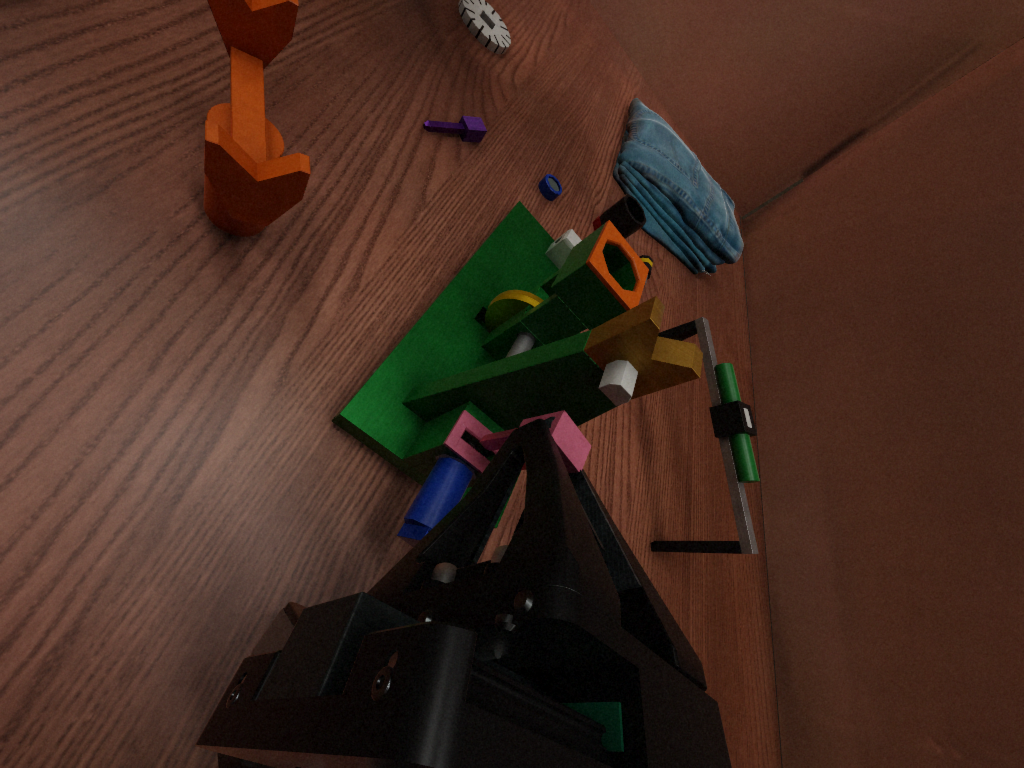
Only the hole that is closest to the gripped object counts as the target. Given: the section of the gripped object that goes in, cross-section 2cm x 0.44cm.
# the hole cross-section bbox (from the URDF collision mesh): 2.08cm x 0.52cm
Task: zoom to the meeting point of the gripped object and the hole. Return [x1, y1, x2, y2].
[400, 340, 590, 530]
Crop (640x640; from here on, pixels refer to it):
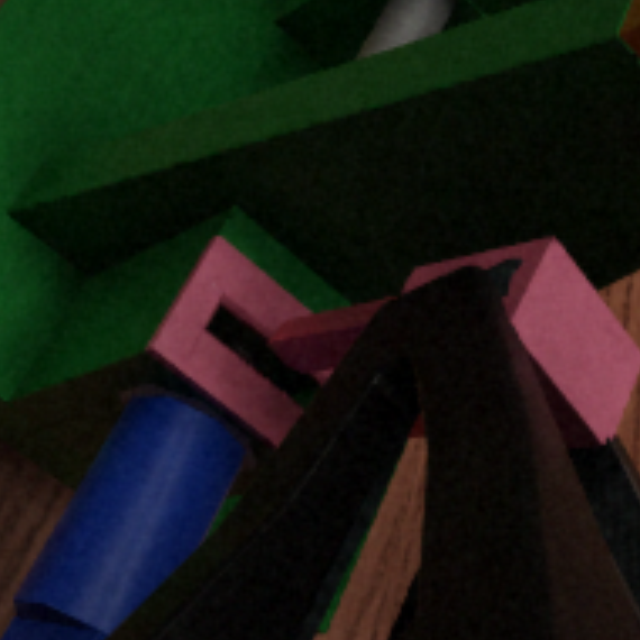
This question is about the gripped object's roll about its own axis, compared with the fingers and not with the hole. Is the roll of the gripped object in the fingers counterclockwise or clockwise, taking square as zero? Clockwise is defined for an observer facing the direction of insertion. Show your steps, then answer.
Across its leading end, its midline runs from (269, 334) to (355, 431)
Square in the fingers, that would run from (265, 341) to (359, 424)
So it's rolled about 7° clockwise
Answer: clockwise
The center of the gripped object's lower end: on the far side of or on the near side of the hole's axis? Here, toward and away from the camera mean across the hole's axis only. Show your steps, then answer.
Leading end at (313, 384), hole at (270, 357)
Gap along the axis ≈ 10.6 mm
Pushed straight in, it lands at (269, 396)
Its miss has a component of 11.2 px to the near side
Scale that way ≈ 5.9 px/mm
Offset = 11.2 / 5.9 = 1.9 mm
Answer: near side
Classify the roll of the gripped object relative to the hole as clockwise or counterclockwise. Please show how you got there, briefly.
Across its leading end, its midline runs from (269, 334) to (355, 431)
Matched to the hole, that would run from (265, 340) to (358, 426)
So it's rolled about 6° clockwise
Answer: clockwise
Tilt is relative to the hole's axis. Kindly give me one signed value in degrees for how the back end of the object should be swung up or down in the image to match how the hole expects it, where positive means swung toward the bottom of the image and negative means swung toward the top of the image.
-5°
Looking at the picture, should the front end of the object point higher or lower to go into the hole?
lower
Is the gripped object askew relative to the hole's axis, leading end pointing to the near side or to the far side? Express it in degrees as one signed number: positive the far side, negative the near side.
-5
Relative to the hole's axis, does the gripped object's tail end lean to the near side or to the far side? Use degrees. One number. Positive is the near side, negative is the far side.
-5
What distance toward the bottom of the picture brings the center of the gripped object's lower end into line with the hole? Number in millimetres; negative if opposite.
-5.1
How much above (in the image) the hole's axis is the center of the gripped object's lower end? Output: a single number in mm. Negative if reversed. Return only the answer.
-5.1
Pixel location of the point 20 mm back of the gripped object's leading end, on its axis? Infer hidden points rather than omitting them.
(420, 367)
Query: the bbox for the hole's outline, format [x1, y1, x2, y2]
[207, 297, 331, 416]
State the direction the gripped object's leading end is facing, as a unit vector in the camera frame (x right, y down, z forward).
[-0.69, 0.23, 0.69]
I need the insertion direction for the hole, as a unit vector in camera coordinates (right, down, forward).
[-0.61, 0.30, 0.73]
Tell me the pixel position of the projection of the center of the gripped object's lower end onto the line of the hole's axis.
(313, 343)
